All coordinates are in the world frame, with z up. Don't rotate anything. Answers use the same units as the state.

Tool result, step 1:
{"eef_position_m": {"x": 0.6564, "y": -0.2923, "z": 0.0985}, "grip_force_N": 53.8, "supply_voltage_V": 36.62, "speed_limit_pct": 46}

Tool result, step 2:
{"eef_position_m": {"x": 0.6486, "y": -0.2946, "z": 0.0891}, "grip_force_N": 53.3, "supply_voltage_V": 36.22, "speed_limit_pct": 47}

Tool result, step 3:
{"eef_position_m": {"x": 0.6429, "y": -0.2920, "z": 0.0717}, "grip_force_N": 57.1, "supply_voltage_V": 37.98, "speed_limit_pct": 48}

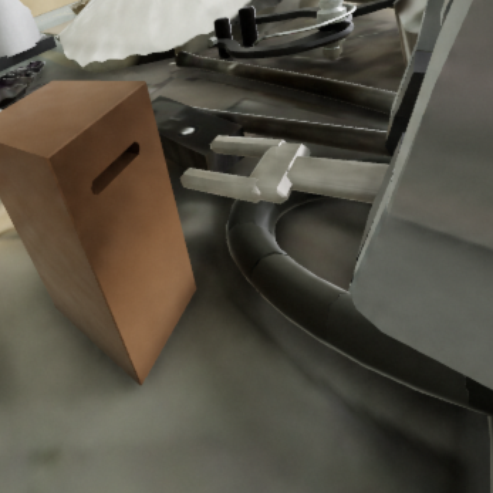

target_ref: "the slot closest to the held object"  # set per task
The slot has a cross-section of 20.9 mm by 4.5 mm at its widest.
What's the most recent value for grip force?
57.1 N
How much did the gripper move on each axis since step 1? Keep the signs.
{"x": -0.0135, "y": 0.0003, "z": -0.0268}
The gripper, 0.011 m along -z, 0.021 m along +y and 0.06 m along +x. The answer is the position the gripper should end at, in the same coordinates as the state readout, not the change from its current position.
{"x": 0.7029, "y": -0.2710, "z": 0.0607}
